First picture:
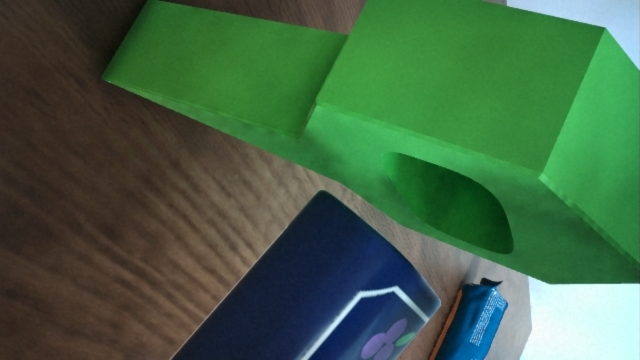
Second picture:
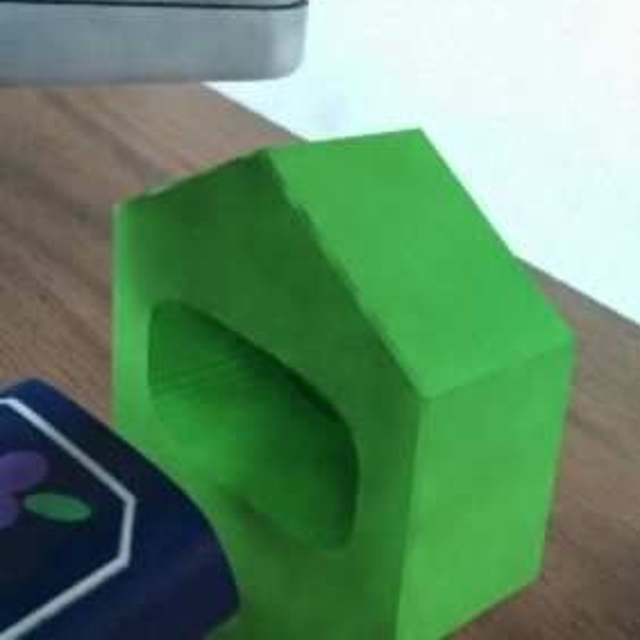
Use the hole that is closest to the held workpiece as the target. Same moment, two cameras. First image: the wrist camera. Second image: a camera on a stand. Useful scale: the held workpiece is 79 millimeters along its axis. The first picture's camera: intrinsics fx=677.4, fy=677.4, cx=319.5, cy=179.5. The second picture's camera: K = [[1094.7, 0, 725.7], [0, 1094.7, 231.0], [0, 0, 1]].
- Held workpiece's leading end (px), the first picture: (387, 249)
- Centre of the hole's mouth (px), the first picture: (451, 208)
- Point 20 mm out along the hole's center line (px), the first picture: (403, 311)
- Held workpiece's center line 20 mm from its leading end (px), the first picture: (311, 338)
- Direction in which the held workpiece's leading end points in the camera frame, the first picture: [0.66, -0.75, 0.07]
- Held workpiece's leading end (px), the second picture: (132, 489)
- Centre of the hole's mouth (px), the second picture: (244, 420)
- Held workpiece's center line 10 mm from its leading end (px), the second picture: (44, 543)
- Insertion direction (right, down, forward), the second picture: [0.56, -0.18, 0.81]
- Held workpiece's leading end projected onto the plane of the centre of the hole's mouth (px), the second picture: (226, 454)
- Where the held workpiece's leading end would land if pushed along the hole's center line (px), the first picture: (415, 190)
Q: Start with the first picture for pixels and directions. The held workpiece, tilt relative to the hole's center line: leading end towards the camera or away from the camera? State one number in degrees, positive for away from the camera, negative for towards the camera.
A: -4.9
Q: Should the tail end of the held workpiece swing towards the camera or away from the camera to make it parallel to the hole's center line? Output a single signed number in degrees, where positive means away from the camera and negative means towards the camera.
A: -4.9
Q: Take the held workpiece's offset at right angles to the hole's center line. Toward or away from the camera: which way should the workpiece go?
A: Away from the camera
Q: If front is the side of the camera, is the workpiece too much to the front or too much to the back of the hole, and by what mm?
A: Too much to the front, 1 mm.
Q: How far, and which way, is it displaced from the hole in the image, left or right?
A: 7 mm left
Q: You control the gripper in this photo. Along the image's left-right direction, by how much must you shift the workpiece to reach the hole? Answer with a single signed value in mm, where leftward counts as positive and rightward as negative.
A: -7 mm
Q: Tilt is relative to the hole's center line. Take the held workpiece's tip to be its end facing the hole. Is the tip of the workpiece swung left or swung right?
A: It's swung right.
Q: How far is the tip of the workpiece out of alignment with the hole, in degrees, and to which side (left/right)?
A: 15.4 degrees, right
